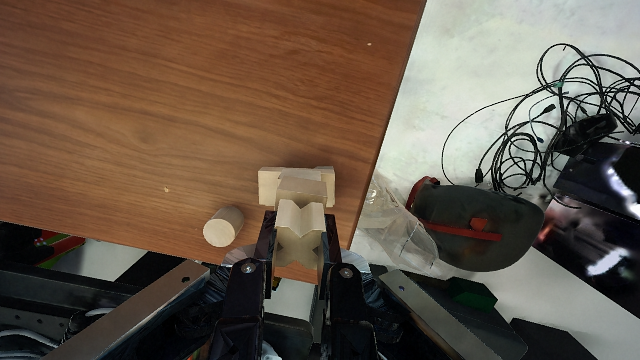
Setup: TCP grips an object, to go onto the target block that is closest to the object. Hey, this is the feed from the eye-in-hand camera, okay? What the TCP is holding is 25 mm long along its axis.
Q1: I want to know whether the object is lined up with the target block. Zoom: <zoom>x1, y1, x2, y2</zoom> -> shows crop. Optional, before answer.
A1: <zoom>260, 170, 360, 270</zoom>
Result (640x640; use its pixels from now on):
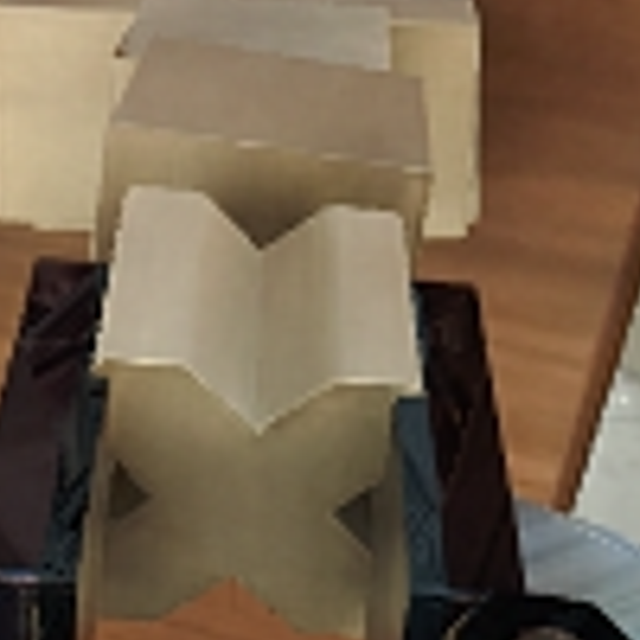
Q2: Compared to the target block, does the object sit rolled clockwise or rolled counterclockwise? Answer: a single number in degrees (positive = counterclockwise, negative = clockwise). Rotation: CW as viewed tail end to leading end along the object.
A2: 1
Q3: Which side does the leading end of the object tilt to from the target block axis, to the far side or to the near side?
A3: Near side
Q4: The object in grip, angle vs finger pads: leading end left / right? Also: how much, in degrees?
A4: 0°
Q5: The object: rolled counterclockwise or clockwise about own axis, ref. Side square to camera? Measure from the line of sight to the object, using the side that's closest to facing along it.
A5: Clockwise
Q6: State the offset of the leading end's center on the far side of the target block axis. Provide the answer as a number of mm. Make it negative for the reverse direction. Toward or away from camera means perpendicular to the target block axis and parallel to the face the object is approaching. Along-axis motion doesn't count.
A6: 0
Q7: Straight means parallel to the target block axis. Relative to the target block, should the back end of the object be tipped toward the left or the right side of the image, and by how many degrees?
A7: Toward the left side, 4 degrees
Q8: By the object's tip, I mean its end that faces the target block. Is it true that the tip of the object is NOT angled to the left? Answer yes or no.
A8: no
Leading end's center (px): (250, 316)
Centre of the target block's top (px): (248, 296)
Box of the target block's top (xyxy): [68, 120, 436, 460]
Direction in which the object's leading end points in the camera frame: [-0.05, -0.42, 0.91]
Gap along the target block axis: 4 mm
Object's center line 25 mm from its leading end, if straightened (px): (225, 463)
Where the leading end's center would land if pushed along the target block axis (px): (254, 296)
